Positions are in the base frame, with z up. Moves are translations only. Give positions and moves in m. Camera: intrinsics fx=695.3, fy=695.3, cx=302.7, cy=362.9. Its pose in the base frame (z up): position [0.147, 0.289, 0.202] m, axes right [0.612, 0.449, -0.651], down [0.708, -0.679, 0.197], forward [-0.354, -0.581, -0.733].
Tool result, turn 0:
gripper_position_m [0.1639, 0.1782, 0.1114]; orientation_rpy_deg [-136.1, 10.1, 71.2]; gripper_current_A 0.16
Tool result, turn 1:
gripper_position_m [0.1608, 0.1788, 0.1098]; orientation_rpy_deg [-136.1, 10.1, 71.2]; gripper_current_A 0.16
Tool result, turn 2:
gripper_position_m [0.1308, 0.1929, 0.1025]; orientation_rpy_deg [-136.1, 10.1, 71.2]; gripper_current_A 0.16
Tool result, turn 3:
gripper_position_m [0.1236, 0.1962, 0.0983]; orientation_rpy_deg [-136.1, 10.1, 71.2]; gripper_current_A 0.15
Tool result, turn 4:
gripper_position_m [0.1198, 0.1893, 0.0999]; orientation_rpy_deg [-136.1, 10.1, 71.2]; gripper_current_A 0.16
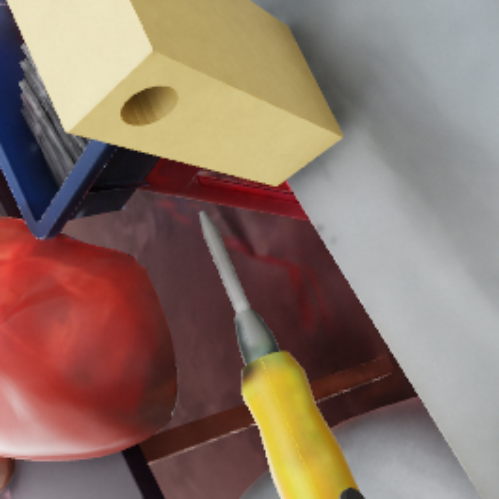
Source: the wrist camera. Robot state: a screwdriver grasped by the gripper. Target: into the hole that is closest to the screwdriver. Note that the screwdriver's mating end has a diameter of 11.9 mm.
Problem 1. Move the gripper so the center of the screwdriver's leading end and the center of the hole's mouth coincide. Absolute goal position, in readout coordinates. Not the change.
[0.0894, 0.1967, 0.0975]
